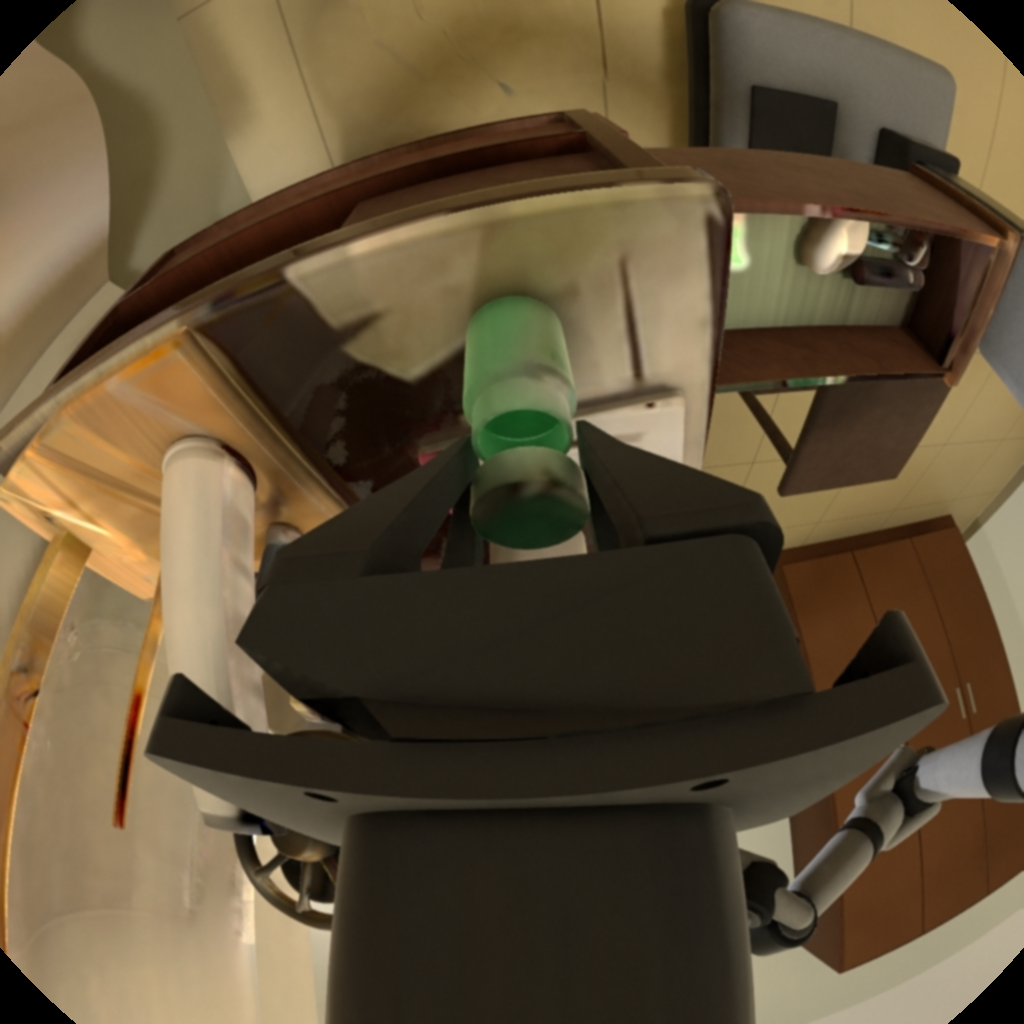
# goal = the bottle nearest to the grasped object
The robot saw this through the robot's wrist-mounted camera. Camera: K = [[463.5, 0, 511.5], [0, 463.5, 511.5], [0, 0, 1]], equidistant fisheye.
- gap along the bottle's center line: 3 mm
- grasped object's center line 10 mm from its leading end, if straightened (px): [530, 517]
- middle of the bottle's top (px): [523, 443]
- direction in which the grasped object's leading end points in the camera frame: [-0.02, -0.80, 0.60]
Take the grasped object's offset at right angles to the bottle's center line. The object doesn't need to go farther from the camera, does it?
No, it doesn't.
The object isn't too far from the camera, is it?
Yes, it is.
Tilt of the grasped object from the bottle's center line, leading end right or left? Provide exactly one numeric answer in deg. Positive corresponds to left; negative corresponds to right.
-1
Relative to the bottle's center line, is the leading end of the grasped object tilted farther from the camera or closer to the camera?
farther
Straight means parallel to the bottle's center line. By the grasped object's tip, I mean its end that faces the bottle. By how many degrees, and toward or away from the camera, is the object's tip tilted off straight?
3 degrees, away from the camera.
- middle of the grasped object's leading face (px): [528, 485]
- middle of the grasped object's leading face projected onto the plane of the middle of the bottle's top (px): [527, 474]
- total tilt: 3 degrees
